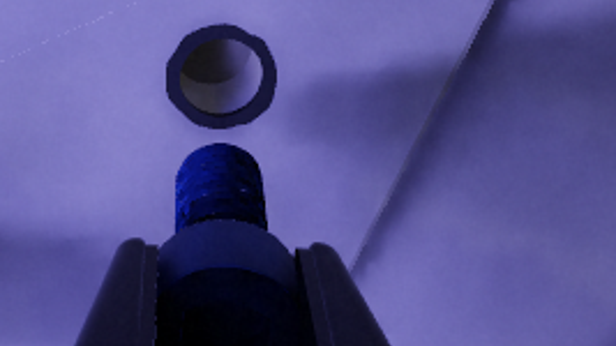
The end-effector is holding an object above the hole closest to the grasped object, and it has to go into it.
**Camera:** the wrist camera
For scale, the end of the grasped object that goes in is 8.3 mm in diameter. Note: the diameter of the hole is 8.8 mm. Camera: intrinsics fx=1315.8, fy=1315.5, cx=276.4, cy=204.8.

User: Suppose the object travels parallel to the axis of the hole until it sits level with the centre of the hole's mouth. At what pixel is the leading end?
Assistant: [200, 109]
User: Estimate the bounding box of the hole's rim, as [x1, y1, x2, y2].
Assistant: [179, 38, 263, 117]
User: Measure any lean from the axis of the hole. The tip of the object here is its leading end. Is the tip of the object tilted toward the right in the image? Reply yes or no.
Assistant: yes
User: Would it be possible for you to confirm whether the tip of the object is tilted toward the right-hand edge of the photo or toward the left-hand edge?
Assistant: It is tilted toward the right-hand edge.
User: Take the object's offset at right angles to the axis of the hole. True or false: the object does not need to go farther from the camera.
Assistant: True
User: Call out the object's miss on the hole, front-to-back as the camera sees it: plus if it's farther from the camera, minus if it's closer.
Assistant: +2.7 mm
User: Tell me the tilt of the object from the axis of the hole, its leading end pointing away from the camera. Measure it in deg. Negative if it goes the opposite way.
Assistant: 2
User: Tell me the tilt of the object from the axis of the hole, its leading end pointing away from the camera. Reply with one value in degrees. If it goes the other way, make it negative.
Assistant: 2
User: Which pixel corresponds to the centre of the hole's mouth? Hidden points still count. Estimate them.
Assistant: [221, 78]
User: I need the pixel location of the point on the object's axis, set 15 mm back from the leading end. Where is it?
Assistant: [220, 256]
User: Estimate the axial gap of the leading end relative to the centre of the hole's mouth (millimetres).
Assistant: 17.0
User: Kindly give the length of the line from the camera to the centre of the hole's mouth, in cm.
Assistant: 13.9 cm
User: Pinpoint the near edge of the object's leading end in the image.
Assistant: [208, 141]
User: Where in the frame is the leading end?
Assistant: [219, 179]
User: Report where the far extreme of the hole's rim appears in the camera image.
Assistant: [232, 115]
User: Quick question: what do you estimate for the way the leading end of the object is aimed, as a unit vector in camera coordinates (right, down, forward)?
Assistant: [-0.04, -0.45, 0.89]
